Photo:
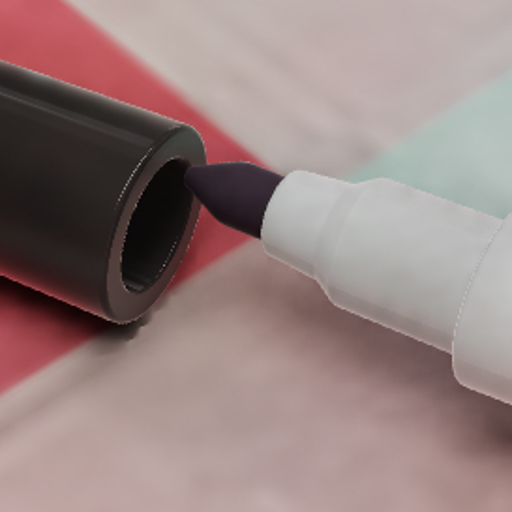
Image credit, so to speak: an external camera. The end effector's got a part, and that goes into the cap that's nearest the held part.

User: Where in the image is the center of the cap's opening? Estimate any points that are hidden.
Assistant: (157, 225)
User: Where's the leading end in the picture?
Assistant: (186, 174)
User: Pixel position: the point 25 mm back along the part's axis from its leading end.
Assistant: (478, 287)
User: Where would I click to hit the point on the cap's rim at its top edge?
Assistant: (182, 159)
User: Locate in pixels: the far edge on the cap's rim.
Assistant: (181, 234)
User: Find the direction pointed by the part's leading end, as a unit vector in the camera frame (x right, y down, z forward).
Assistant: [-0.91, -0.36, 0.21]
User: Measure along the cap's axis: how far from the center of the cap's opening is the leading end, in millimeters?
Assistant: 1.9 mm
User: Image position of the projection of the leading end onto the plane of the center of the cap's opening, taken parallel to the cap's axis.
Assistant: (165, 166)
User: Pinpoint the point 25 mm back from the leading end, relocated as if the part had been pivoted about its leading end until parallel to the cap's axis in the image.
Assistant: (477, 285)
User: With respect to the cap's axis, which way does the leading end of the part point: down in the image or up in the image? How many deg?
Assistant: 0 degrees
